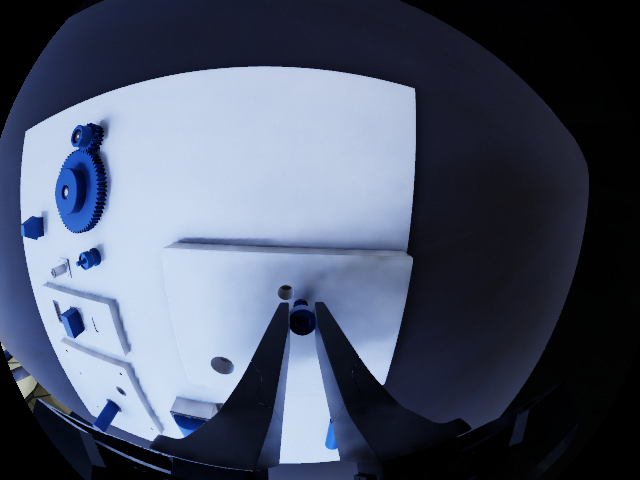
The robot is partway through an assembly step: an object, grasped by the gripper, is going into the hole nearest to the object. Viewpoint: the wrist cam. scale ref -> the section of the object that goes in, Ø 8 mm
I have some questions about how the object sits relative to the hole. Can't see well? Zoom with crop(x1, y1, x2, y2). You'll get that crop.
crop(250, 240, 350, 340)
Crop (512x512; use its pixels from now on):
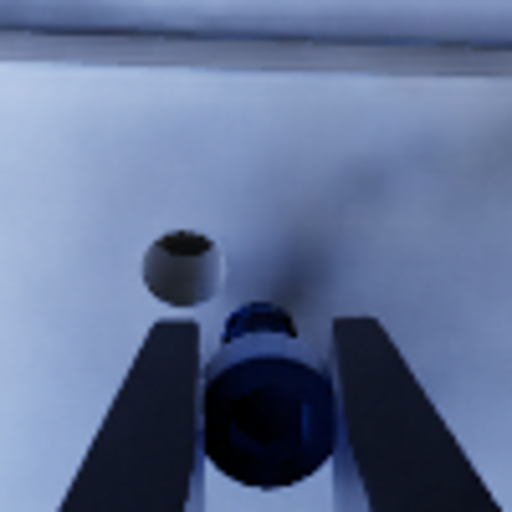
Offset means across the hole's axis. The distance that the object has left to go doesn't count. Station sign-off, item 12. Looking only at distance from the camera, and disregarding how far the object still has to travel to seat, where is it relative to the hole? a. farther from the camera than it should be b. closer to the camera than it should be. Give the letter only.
a
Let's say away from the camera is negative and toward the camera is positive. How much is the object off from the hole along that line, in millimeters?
-6.6 mm
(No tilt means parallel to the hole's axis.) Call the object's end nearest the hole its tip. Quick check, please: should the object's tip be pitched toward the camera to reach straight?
Yes
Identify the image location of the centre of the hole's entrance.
(184, 270)
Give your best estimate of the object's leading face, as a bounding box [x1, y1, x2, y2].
[221, 300, 296, 371]
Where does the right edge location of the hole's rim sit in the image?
(225, 269)
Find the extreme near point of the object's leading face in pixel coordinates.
(258, 300)
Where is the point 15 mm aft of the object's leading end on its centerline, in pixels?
(263, 377)
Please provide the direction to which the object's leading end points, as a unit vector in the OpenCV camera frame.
[-0.11, 0.01, 0.99]
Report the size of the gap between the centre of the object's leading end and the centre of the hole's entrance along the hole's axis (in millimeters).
3.5
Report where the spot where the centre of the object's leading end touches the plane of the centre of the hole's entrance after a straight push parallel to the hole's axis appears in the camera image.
(257, 321)
